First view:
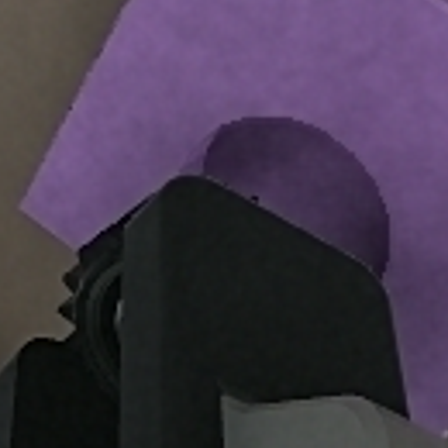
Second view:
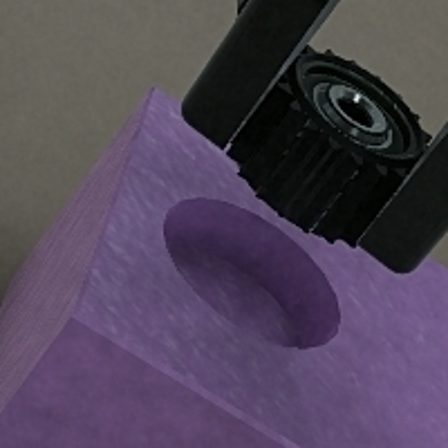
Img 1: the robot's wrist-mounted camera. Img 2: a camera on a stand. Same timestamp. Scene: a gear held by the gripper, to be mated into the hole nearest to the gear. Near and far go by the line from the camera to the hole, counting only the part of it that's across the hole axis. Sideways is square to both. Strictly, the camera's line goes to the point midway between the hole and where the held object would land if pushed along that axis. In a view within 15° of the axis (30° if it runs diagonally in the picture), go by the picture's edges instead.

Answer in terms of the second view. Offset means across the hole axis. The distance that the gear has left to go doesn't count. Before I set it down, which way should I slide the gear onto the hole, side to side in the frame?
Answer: Right
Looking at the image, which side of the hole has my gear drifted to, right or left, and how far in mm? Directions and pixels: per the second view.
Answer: Left, 1.6 mm
